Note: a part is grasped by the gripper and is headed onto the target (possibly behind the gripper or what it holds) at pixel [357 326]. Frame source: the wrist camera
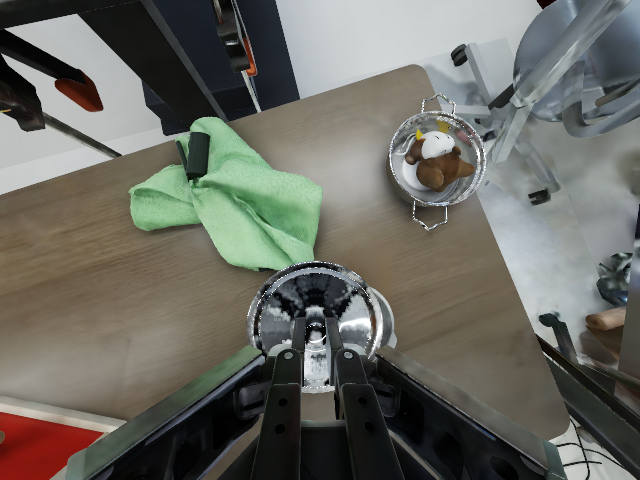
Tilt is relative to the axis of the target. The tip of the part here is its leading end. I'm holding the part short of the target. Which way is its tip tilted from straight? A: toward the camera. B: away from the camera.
A

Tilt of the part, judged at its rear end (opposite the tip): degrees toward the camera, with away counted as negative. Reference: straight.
-8.8°

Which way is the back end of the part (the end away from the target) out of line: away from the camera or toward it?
Away from the camera

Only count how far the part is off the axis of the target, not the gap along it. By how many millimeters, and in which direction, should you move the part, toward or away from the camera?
17 mm away from the camera

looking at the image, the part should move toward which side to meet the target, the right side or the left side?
the right side

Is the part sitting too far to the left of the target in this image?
Yes

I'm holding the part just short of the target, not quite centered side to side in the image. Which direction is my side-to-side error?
Leftward.
